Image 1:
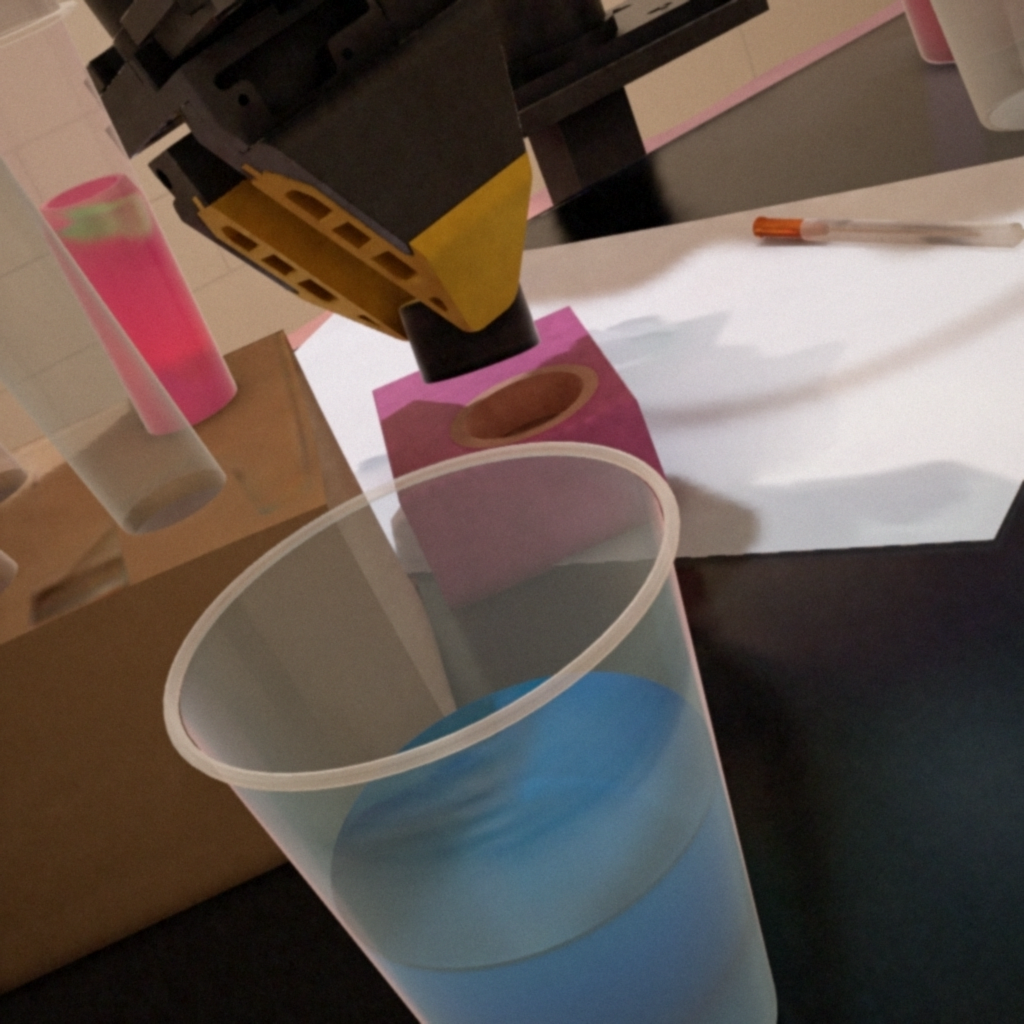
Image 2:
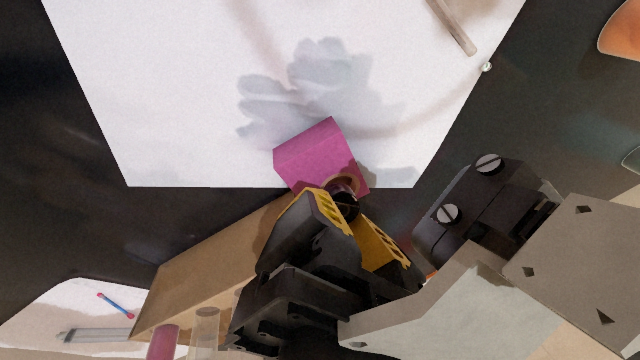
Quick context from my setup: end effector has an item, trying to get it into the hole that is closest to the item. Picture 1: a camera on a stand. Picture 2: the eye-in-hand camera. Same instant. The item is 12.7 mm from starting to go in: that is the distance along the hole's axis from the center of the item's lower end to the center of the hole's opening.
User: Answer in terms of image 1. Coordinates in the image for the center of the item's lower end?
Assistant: [482, 362]
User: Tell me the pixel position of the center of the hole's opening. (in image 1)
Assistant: [523, 404]
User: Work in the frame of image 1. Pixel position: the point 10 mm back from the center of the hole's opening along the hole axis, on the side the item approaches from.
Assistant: [508, 369]
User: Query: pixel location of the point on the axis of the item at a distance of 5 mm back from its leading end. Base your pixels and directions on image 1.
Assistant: [475, 343]
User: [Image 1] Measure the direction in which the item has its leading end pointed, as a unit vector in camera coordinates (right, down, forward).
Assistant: [0.33, 0.92, 0.19]
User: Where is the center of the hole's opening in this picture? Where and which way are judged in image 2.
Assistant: [339, 189]
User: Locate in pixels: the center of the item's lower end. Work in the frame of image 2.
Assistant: [336, 198]
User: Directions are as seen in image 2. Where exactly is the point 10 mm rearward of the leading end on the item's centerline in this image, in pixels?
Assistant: [338, 204]
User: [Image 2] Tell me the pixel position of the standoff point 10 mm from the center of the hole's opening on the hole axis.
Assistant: [342, 196]
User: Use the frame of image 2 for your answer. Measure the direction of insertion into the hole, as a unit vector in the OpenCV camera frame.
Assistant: [-0.20, -0.61, 0.77]
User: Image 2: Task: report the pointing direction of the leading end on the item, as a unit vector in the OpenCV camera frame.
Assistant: [-0.13, -0.38, 0.91]
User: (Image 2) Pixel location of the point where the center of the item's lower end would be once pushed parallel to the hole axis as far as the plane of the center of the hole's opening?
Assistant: [332, 189]
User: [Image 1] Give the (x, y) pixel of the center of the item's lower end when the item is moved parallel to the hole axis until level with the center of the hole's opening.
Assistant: [500, 406]
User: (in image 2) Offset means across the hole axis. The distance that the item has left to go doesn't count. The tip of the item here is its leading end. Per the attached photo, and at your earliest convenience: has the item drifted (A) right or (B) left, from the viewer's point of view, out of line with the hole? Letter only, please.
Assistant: B
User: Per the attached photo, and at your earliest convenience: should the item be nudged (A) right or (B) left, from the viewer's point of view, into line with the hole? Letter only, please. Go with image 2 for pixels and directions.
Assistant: A
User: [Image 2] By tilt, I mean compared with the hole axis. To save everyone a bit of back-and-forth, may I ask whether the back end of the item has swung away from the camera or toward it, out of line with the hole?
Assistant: Toward
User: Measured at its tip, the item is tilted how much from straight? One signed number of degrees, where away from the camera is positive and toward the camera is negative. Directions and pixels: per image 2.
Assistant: +16°
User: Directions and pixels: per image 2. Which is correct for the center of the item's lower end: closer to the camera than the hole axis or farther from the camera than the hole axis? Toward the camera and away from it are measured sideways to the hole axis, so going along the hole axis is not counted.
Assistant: closer
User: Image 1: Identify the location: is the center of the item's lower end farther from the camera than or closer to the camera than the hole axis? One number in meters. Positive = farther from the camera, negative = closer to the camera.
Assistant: 0.0045
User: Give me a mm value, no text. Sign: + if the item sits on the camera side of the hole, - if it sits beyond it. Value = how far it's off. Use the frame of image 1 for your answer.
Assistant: -4.5
